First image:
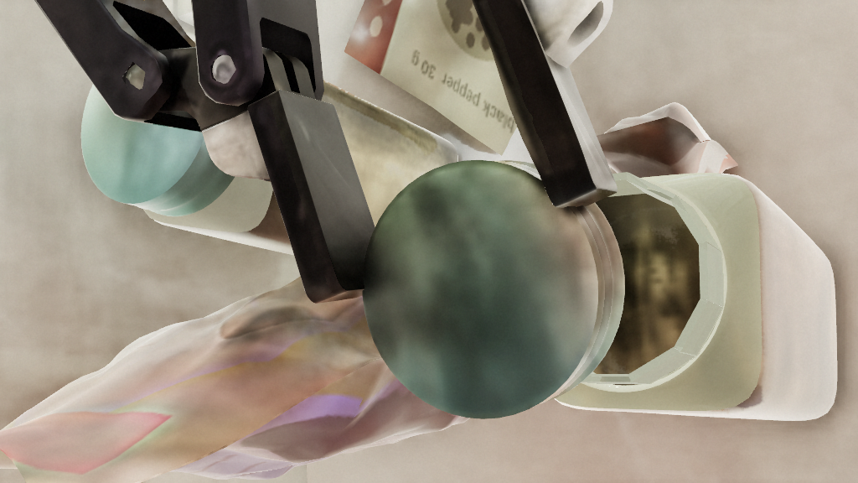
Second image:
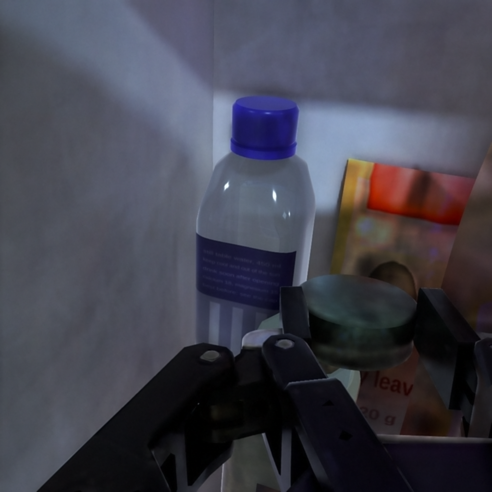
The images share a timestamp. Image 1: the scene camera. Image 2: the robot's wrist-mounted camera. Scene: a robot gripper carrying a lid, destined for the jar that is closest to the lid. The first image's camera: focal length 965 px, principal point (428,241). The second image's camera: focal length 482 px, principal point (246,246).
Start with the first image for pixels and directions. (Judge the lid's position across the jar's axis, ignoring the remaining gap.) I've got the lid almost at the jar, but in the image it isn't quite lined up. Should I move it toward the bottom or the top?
top
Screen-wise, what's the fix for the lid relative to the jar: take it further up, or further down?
Take it further up on the screen.
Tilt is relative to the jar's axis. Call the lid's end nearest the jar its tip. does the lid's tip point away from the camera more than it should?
yes
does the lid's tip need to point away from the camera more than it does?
no
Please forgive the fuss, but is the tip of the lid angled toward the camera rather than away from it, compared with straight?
No
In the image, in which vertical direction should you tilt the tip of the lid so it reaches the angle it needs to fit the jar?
Down
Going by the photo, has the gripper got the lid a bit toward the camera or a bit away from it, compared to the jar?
A bit away from the camera, 15 mm.
